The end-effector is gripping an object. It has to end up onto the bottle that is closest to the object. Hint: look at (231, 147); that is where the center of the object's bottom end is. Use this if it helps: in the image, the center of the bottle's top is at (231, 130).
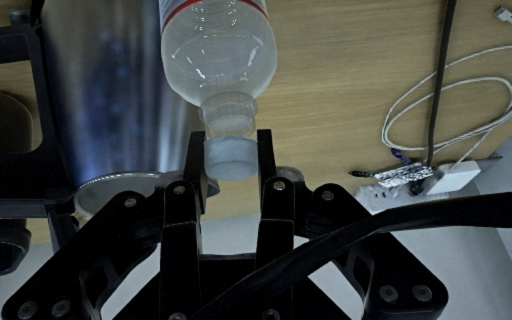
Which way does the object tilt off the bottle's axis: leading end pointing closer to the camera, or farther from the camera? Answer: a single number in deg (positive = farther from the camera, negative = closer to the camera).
-6

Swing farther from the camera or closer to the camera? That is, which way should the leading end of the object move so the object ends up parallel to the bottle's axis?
Farther

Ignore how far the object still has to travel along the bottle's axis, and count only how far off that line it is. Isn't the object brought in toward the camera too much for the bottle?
Yes

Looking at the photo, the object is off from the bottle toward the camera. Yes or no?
Yes

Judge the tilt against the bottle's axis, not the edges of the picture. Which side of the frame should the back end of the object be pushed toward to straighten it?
Right
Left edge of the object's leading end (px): (200, 149)
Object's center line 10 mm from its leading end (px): (231, 167)
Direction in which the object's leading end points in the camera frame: [-0.05, -0.92, 0.38]
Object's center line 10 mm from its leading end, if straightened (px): (233, 166)
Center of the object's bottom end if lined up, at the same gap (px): (234, 149)
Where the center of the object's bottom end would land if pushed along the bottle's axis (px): (228, 128)
